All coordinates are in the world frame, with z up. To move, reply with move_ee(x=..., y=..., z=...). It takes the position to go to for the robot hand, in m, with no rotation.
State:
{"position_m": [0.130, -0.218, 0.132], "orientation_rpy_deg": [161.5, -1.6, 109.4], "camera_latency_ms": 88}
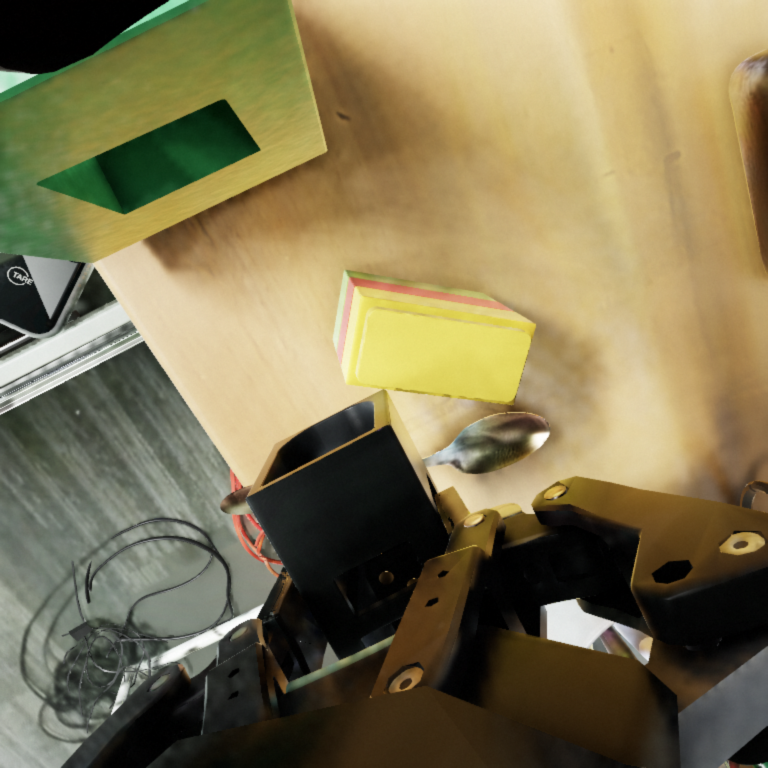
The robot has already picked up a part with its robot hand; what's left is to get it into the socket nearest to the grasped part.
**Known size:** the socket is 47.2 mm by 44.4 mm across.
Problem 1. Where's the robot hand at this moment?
[0.130, -0.218, 0.132]
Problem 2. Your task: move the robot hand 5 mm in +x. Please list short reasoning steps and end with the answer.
Now at [0.130, -0.218, 0.132]
Move by [0.005, 0.000, 0.000]
x: 0.130 + 0.005 = 0.135
y: -0.218 + 0.000 = -0.218
z: 0.132 + 0.000 = 0.132
Answer: move_ee(x=0.135, y=-0.218, z=0.132)
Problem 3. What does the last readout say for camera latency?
88 ms
